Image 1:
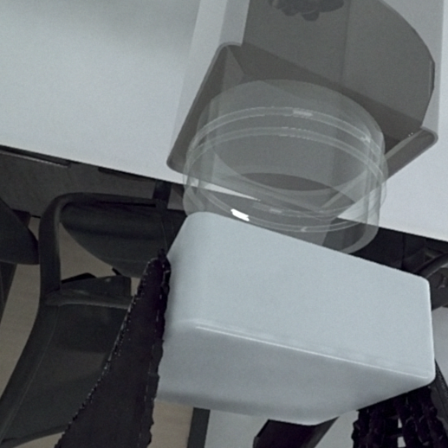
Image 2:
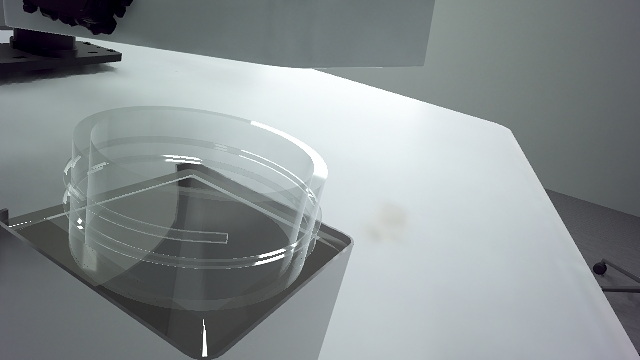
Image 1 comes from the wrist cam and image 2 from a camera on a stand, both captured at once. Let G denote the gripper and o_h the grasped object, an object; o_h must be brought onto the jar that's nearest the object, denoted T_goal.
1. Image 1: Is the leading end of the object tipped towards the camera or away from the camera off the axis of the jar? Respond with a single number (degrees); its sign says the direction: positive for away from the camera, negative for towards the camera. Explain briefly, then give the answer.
If it were straight, the object would be seen about 72° from end-on
It's seen about 64° from end-on
Its back end leans 72 - 64 = 8° towards the camera, so its leading end points away from the camera
Answer: 8

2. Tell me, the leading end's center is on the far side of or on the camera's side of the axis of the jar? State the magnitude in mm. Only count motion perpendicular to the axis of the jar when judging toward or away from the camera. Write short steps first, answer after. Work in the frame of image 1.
Image 1: leading end at (270, 299), jar at (280, 220)
Image 2: leading end at (242, 48), jar at (210, 144)
Let g be the gap along the axis, d the offset away from image 1's camera, and s the offset to the right in image 1
s ≈ 0.3 mm
In image 1 it looks 20.5 mm out along the axis: 0.89 g + 0.45 d = 20.5
In image 2 it looks 3.2 mm across the axis (right is positive): 0.95 d + 0.3 s = 3.2
Solving: g = 21.4 mm, d = 3.3 mm
Answer: far side, 3.3 mm

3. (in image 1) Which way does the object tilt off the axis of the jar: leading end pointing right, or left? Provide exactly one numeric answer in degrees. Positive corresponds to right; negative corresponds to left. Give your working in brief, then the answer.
Leading end at (270, 299)
20 mm back along its center line: (265, 372)
If it were straight, that would be at (260, 374)
The difference has a component of 4.6 px right
At about 4.01 px/mm, that's 4.6 / 4.01 = 1.1 mm
Its back end leans asin(1.1 / 20) = 3° that way, so its leading end points left
Answer: -3

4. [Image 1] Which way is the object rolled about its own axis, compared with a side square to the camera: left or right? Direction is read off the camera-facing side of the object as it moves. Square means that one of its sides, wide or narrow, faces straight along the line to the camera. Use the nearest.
right

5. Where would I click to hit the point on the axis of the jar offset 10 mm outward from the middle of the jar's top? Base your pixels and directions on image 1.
(275, 255)

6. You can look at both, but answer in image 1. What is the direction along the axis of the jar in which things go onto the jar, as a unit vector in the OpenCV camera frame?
[0.12, -0.95, 0.28]

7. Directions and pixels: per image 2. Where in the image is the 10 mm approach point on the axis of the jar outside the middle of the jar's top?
(217, 99)

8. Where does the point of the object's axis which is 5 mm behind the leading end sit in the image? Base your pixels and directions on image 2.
(244, 22)

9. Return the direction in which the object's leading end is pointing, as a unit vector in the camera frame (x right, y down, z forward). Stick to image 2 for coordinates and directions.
[-0.11, 0.95, 0.30]

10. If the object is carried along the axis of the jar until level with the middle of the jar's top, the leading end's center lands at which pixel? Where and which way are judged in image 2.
(225, 148)

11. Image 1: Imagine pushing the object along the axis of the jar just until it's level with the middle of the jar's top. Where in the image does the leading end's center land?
(280, 226)

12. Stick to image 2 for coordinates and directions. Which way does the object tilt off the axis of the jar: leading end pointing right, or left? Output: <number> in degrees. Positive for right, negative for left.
7

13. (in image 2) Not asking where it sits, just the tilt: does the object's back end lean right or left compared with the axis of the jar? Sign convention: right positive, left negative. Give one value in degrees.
-7
